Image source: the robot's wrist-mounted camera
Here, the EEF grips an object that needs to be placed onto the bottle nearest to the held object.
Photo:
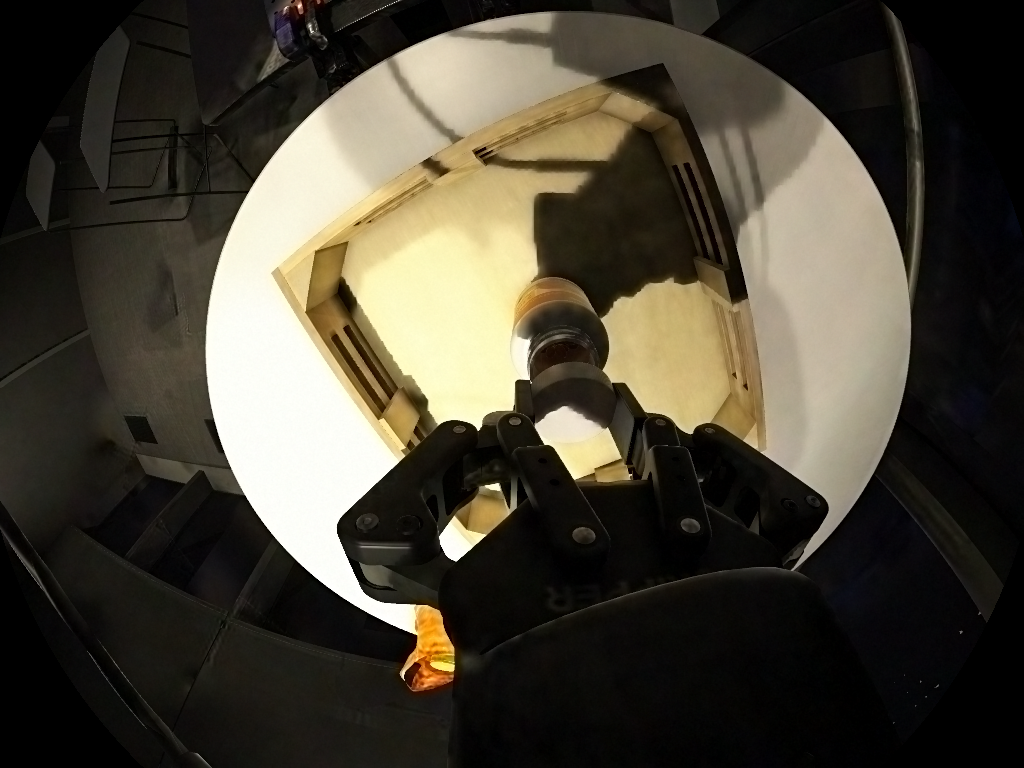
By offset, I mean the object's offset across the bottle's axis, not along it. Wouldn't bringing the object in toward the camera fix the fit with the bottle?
Yes

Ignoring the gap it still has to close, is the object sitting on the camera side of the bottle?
No

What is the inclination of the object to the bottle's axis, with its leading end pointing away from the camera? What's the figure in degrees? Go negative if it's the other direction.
-11

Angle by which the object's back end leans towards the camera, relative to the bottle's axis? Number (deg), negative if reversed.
-11

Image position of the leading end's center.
(570, 397)

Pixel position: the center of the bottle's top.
(564, 370)

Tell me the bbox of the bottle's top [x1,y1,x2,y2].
[529, 338, 598, 400]

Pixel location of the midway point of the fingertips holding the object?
(569, 398)

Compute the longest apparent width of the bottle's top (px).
70 px

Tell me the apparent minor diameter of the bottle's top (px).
62 px

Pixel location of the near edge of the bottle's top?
(557, 338)

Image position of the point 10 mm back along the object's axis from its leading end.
(572, 411)

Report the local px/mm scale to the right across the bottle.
2.0

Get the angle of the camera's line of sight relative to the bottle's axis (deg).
26 degrees

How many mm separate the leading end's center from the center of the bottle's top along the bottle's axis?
17.3 mm

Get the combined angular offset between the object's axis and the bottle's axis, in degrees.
11 degrees
